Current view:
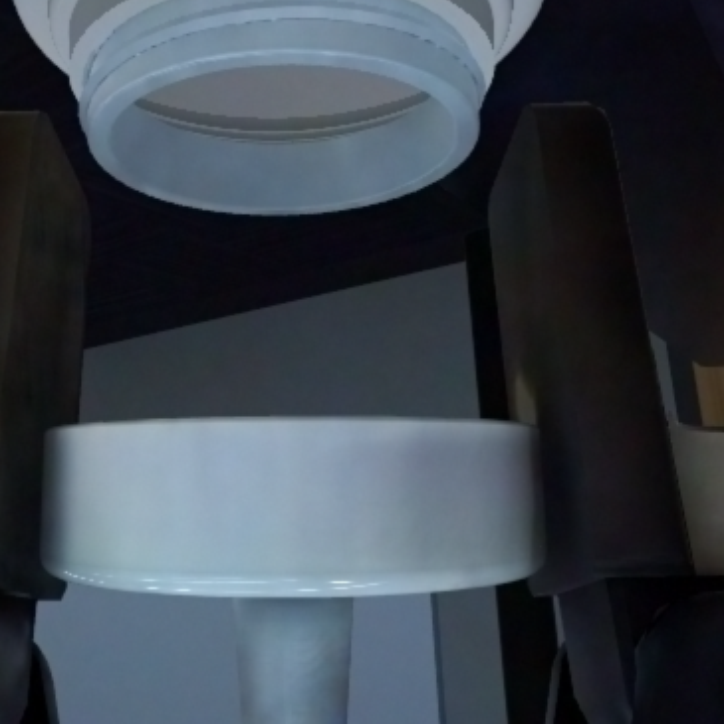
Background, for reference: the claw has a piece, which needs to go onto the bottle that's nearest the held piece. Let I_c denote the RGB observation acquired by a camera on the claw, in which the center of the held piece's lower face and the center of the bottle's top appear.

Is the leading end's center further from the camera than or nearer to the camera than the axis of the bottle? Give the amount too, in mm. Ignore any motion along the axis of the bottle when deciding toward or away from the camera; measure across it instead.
3.7 mm further

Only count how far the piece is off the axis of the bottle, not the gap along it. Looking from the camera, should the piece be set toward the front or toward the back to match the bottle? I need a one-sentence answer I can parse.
It should be set toward the front.

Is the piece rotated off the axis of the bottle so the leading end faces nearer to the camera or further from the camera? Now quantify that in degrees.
4° nearer

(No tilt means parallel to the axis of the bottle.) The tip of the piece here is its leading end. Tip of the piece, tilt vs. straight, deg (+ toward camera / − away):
4°

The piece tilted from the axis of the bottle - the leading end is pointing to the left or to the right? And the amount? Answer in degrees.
1° right

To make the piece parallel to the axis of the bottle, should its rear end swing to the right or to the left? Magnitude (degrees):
1° right

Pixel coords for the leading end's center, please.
(290,429)

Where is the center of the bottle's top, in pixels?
(283,151)

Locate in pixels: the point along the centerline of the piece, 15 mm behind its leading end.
(292,622)

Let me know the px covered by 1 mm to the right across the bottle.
11.4

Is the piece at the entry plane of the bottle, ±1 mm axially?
no

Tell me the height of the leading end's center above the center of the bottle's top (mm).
23.7

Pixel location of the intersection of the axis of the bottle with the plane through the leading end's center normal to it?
(289,424)

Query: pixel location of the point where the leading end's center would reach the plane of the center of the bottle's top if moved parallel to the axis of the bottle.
(284,167)

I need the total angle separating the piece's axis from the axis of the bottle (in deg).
4
